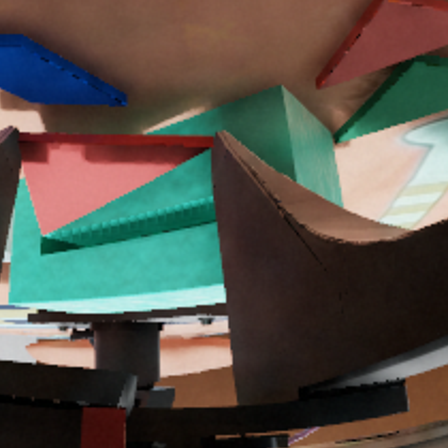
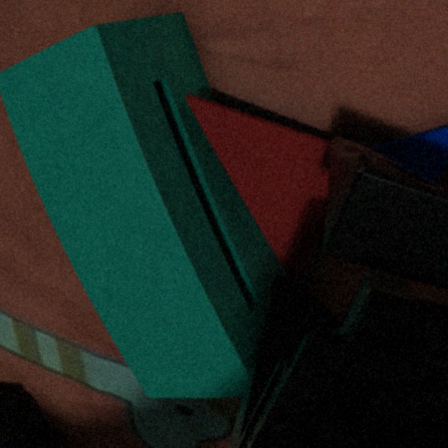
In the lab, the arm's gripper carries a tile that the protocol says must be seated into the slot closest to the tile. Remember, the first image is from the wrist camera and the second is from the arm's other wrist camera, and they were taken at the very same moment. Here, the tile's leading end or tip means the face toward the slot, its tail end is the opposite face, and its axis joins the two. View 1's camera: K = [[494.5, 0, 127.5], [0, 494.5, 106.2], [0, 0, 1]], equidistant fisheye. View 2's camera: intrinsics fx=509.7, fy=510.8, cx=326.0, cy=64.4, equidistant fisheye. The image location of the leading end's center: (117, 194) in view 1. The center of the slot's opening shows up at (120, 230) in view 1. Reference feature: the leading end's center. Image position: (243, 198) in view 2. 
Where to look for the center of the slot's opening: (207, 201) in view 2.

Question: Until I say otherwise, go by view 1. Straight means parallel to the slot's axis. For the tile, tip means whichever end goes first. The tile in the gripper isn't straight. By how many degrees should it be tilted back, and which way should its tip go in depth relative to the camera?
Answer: 10°, tip away from the camera

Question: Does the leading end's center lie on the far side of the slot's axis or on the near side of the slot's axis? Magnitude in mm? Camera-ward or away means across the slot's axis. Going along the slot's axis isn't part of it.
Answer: Near side, 0.7 mm

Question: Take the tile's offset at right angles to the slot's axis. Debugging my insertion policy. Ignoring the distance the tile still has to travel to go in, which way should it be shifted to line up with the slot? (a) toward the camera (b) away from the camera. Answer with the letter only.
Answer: b

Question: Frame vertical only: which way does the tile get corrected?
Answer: Toward the bottom

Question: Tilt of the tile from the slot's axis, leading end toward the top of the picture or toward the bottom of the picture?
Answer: Down

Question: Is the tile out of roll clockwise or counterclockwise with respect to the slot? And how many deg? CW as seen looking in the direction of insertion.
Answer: Counterclockwise, 9°

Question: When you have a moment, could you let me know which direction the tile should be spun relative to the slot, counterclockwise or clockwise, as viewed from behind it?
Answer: Clockwise
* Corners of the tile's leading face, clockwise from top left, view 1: (45, 226), (213, 136), (214, 147), (44, 236)
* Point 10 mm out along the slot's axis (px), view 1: (101, 224)
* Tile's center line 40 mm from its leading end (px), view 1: (24, 141)
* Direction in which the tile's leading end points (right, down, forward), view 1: [0.71, 0.49, 0.51]
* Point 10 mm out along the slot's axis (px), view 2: (232, 195)
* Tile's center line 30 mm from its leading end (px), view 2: (319, 165)
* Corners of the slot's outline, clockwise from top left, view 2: (152, 81), (165, 76), (259, 301), (252, 314)
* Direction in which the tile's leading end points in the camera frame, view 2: [-0.91, 0.42, 0.04]
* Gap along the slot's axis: 8.0 mm
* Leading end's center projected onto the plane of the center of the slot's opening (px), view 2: (224, 203)
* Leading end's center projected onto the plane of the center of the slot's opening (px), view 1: (132, 199)

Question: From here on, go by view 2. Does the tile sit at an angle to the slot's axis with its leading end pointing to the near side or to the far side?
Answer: Near side
